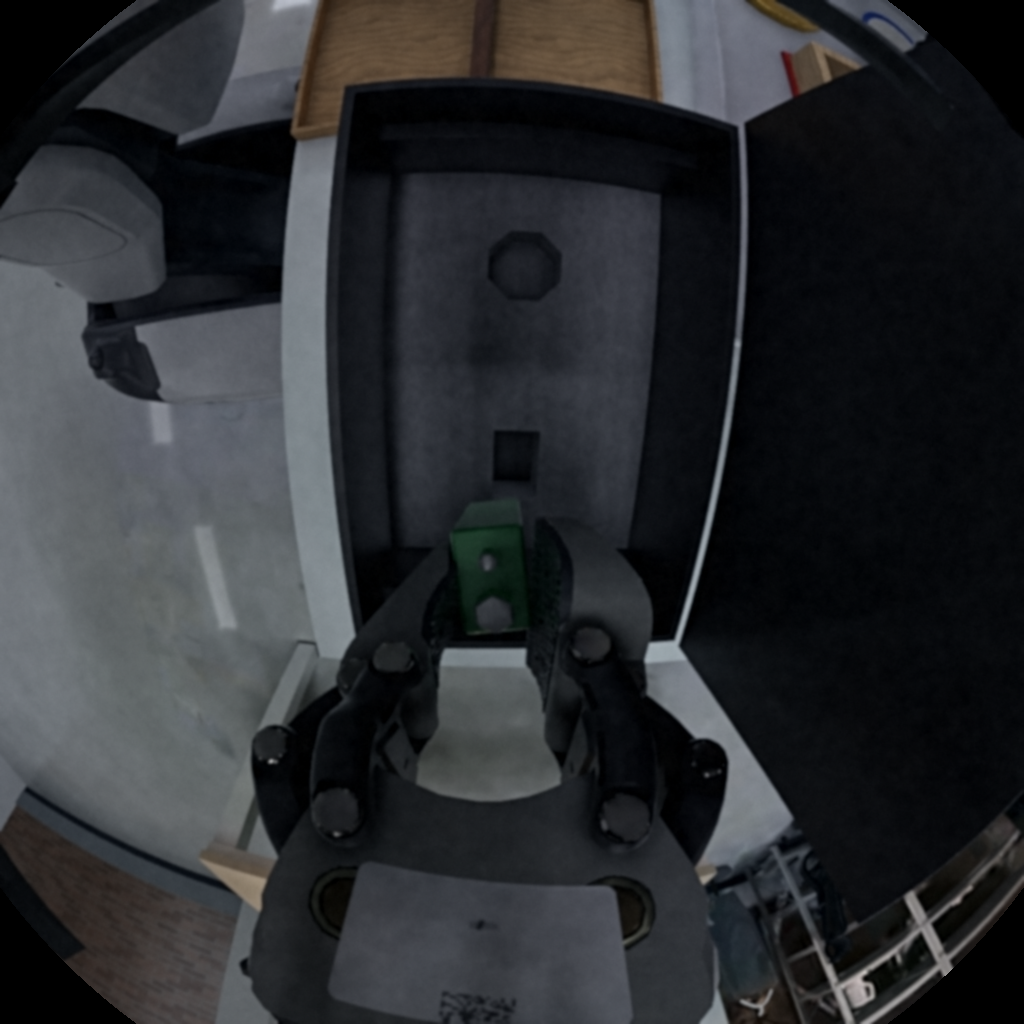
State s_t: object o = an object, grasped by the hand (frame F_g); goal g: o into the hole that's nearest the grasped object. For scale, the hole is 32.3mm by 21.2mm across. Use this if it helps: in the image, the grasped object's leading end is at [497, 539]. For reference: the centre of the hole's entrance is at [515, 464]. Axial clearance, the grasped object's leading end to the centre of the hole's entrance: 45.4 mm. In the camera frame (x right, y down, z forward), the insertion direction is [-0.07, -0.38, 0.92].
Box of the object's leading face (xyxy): [467, 497, 526, 580]
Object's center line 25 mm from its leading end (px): [495, 557]
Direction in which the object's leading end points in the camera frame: [-0.01, -0.16, 0.99]
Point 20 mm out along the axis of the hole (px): [519, 478]
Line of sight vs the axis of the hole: 17°
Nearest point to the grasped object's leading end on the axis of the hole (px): [525, 499]
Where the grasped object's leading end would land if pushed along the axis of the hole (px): [493, 497]

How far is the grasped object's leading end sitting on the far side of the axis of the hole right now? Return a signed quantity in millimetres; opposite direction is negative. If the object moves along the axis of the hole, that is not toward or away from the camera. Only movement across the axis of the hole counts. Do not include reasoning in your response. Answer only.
14.1

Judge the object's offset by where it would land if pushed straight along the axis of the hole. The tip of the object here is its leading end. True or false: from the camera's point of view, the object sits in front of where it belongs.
False

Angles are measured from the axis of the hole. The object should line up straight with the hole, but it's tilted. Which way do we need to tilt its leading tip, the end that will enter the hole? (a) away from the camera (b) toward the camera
b

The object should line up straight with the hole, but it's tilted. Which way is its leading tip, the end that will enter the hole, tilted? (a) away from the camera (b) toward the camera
a

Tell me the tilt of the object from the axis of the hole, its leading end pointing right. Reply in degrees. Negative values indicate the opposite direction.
1

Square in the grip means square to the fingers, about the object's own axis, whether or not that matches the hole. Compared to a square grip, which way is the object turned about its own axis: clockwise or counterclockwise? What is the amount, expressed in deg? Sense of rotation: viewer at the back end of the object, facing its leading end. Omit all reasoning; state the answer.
7° counterclockwise

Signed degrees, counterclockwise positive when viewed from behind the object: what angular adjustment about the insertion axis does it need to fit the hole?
-8

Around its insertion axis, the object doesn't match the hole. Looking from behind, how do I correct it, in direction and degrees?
Clockwise by 8°
